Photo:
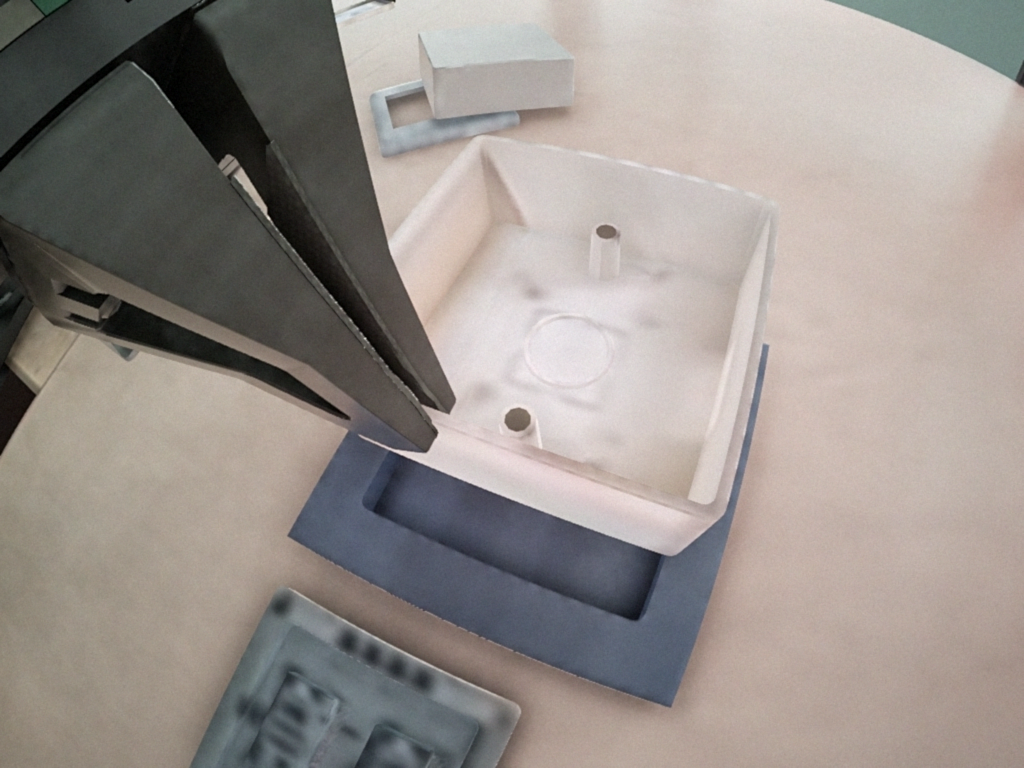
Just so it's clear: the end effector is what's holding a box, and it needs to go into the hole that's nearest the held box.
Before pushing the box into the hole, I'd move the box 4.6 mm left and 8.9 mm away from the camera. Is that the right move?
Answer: Not yet. That move goes the wrong way. Shift the box 4.6 mm left and 8.9 mm towards the camera. Then guide it straight in.
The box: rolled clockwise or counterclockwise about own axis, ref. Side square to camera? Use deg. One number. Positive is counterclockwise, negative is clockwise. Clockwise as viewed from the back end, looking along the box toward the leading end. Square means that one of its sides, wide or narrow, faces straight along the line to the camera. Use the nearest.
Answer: -20
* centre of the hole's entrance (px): (551, 433)
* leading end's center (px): (568, 353)
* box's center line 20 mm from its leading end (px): (568, 304)
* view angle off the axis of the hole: 26°
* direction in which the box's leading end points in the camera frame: [0.09, 0.51, 0.85]
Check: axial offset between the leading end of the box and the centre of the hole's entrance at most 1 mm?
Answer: no
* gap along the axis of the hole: 29.1 mm
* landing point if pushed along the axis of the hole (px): (566, 407)
